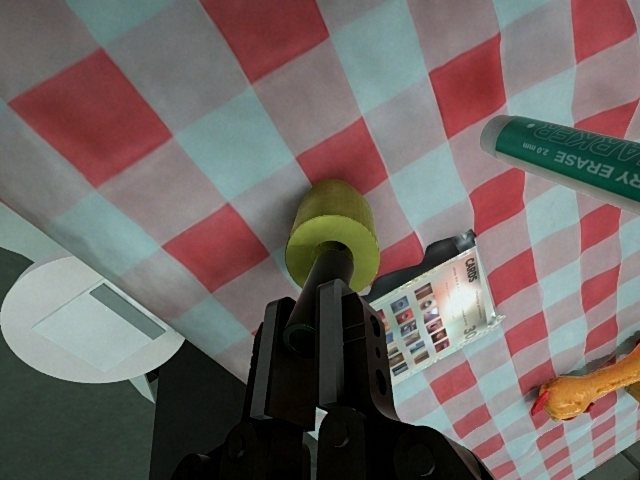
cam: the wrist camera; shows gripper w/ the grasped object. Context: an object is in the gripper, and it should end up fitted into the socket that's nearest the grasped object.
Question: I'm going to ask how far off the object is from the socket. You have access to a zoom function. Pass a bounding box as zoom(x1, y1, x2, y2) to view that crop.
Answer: zoom(220, 180, 440, 400)
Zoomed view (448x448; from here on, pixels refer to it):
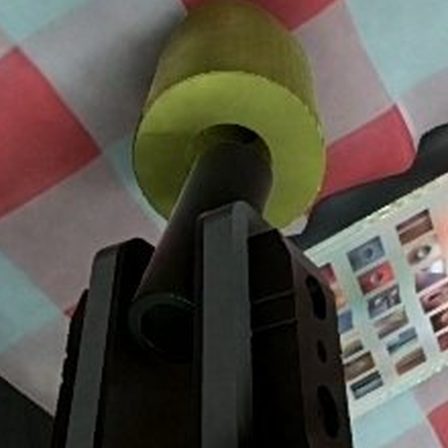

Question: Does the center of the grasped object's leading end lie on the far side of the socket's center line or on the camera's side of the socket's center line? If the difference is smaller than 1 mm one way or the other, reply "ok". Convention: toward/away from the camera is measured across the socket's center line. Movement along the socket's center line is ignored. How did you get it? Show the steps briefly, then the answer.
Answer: Leading end at [233, 176], socket at [228, 162]
Gap along the axis ≈ 12.8 mm
Pushed straight in, it lands at [235, 146]
Its miss has a component of 16.5 px towards the camera
Scale that way ≈ 4.11 px/mm
Offset = 16.5 / 4.11 = 4.0 mm
So: Camera's side

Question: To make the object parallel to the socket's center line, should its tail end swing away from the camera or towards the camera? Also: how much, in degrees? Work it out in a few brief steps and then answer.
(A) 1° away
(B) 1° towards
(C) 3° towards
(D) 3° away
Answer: Leading end at [233, 176]
30 mm back along its center line: [194, 271]
If it were straight, that would be at [227, 268]
The difference has a component of 7.9 px away from the camera
At about 5.04 px/mm, that's 7.9 / 5.04 = 1.6 mm
Its tail end leans asin(1.6 / 30) = 3° that way, so its leading end points towards the camera
So: C

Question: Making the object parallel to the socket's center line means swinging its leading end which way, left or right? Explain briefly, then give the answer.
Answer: Leading end at [233, 176]
30 mm back along its center line: [194, 271]
If it were straight, that would be at [227, 268]
The difference has a component of 33.0 px left
At about 6.19 px/mm, that's 33.0 / 6.19 = 5.3 mm
Its tail end leans asin(5.3 / 30) = 10° that way, so its leading end points right
So: Left

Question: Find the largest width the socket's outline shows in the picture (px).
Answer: 88

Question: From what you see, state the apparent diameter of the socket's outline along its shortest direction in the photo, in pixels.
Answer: 77

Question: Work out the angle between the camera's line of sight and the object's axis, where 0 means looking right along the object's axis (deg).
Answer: 34

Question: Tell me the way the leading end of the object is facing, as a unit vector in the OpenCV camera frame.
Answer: [0.25, -0.45, 0.86]
